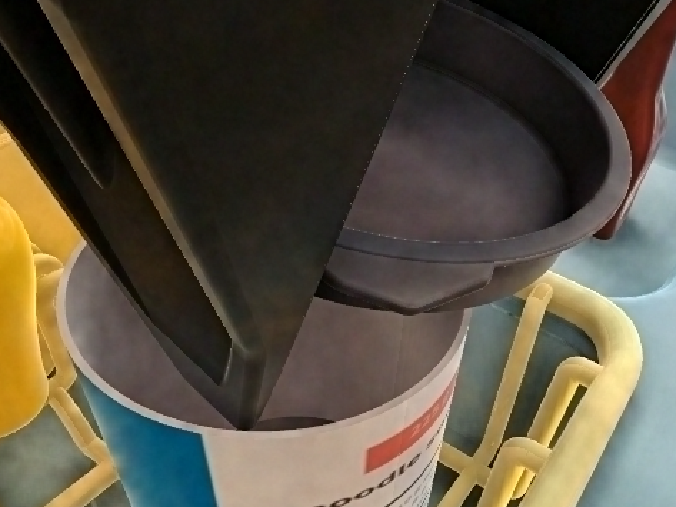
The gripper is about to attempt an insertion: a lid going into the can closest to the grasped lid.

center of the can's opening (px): (277, 275)
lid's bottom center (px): (376, 158)
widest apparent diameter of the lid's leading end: 425 px
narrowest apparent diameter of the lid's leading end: 249 px
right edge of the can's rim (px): (465, 281)
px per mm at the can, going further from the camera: 4.2
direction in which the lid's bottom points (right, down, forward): [-0.23, 0.61, 0.75]
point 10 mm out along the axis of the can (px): (273, 223)
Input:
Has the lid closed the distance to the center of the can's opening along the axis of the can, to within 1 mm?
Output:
no
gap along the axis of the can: 19 mm
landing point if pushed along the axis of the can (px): (369, 261)
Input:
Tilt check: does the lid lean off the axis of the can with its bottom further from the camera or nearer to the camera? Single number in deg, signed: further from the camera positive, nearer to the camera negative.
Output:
+4
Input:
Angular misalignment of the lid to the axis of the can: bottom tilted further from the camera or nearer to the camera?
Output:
further
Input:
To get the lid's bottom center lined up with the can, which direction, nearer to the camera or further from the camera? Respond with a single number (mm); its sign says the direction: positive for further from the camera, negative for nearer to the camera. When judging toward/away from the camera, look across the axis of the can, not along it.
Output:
-4
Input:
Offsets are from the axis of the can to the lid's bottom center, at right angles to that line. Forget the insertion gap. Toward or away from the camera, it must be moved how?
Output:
Toward the camera
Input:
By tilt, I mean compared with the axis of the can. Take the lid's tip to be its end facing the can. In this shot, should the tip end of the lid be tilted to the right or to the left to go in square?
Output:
It should be tilted to the right.
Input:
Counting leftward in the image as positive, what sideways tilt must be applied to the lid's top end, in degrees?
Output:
6°
